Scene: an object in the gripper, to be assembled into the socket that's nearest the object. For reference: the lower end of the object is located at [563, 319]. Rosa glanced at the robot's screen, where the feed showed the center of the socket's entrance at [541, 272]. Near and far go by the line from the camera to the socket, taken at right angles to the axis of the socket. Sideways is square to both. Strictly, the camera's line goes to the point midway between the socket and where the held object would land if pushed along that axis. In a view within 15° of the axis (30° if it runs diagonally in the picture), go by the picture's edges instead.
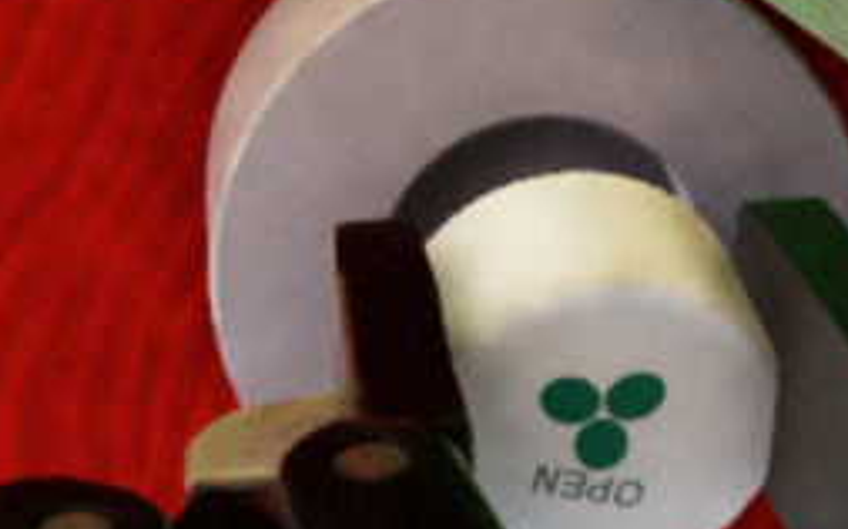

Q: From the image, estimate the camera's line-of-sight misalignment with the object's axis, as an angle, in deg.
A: 34

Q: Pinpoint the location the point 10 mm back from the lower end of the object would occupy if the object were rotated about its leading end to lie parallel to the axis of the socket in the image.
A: [584, 363]

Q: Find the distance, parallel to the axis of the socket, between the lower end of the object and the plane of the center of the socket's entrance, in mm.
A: 17.2 mm

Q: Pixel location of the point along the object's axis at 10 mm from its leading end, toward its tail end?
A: [584, 384]

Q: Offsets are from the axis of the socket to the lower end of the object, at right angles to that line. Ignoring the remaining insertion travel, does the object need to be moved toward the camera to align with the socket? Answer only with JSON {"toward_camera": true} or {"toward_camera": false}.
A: {"toward_camera": false}

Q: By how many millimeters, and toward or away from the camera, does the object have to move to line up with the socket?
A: 2.2 mm away from the camera.

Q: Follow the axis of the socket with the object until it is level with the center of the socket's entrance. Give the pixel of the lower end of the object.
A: [530, 254]

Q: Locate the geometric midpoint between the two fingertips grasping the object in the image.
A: [573, 321]

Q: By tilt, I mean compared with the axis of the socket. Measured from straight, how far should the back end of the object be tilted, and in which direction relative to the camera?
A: 10°, toward the camera

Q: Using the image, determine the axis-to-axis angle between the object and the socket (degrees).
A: 11
